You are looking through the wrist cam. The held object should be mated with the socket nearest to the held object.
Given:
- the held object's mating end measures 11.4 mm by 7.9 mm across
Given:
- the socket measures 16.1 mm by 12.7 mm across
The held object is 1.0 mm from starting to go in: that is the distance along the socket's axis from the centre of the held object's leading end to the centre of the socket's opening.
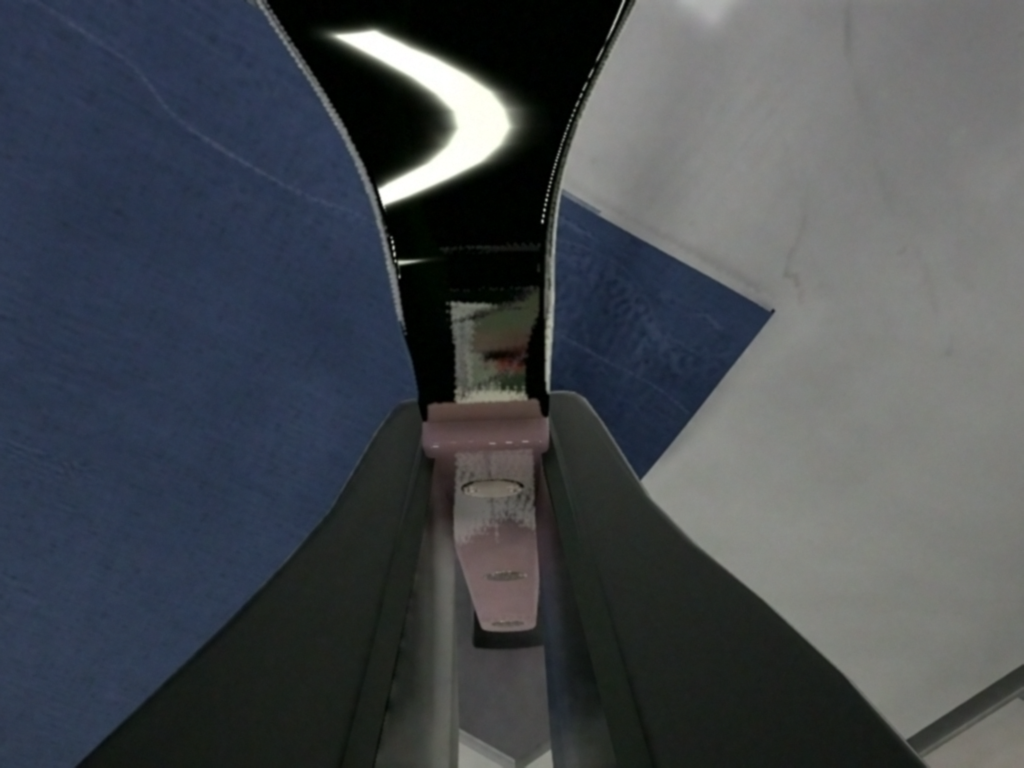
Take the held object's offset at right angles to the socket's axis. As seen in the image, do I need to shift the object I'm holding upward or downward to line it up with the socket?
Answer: downward
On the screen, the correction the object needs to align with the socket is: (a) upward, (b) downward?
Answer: (b) downward
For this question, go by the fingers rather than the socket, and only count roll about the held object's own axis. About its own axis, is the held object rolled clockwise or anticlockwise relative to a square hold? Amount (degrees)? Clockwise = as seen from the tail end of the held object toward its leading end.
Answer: 2° clockwise
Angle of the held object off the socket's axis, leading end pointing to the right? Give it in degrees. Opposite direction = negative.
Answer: 1
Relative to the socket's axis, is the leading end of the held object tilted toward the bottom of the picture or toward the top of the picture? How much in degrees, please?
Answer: 6° up
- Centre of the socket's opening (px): (509, 618)
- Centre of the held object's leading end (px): (508, 614)
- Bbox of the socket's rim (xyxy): [470, 587, 549, 650]
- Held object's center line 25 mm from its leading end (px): (505, 591)
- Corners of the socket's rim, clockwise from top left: (470, 590), (545, 587), (549, 647), (472, 650)
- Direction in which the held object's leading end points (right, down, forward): [0.02, 0.40, 0.92]
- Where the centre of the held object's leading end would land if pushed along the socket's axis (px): (508, 615)
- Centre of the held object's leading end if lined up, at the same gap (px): (509, 617)
